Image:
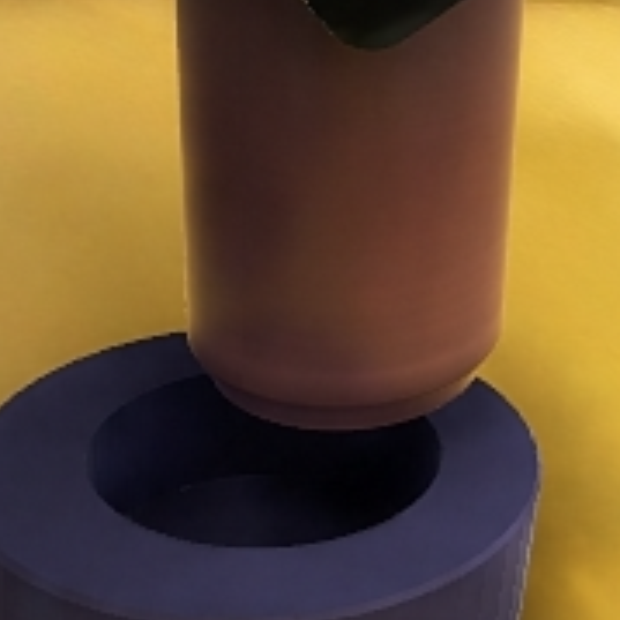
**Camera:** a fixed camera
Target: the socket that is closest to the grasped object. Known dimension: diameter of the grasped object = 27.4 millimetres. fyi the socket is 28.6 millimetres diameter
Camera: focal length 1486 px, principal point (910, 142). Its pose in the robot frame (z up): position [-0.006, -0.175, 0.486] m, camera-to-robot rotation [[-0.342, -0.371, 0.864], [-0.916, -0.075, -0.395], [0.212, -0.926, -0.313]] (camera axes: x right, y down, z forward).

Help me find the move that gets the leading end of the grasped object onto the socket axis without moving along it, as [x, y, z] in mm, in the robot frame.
[-9.4, 6.2, 0.0]
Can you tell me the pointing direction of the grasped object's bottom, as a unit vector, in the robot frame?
[0.07, -0.07, -1.00]
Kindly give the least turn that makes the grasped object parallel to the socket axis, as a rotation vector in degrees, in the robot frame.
[4, 4, 0]
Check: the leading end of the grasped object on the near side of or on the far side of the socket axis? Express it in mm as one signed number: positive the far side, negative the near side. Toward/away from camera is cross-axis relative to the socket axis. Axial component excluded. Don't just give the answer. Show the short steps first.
Bottom at (349, 355), socket at (271, 449)
Gap along the axis ≈ 4.2 mm
Pushed straight in, it lands at (345, 394)
Its miss has a component of 56.4 px to the far side
Scale that way ≈ 5.86 px/mm
Offset = 56.4 / 5.86 = 9.6 mm
So: +9.6
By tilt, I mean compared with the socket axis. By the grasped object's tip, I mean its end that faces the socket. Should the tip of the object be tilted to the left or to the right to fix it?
The tip should be tilted to the left.
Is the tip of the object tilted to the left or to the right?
The tip is tilted to the right.
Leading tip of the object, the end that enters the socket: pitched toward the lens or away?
Away
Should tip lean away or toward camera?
toward
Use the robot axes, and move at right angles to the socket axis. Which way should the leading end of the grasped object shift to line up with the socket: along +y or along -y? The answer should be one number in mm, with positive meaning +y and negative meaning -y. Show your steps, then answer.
Move right ≈ -5.8 mm, along [-0.04, -1.00, 0.00]
Move to the far side ≈ -9.6 mm, along [1.00, -0.04, 0.00]
y: -5.8 × -1.0 + -9.6 × -0.04 = 6.2 mm
So: +6.2
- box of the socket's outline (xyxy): [86, 367, 441, 548]
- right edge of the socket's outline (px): (442, 451)
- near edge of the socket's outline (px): (258, 548)
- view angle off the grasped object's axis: 57°
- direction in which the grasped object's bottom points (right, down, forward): [-0.17, 0.90, 0.40]
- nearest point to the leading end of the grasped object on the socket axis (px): (275, 408)
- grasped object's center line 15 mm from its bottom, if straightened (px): (365, 210)
